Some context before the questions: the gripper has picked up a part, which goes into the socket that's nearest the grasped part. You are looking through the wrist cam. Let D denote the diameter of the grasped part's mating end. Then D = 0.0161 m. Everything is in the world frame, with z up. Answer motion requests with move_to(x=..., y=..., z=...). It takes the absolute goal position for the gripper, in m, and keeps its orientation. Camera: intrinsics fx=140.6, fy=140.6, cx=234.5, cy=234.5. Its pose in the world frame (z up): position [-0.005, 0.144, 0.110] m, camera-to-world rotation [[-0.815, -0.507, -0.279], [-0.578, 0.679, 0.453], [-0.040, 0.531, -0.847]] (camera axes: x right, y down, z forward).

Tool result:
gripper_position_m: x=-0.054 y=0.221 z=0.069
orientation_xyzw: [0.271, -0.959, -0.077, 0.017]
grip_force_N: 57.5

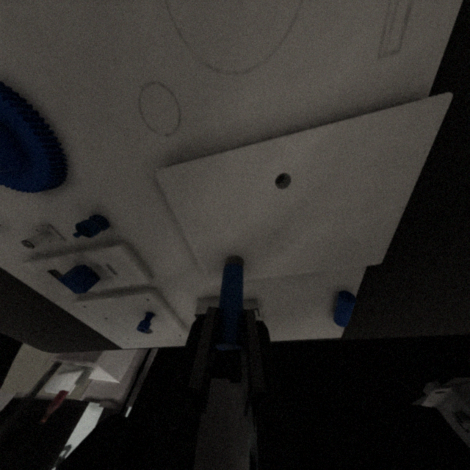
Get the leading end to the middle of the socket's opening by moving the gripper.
move_to(x=-0.056, y=0.222, z=0.060)
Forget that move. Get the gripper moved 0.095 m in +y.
move_to(x=-0.054, y=0.316, z=0.069)
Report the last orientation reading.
[0.271, -0.959, -0.077, 0.017]
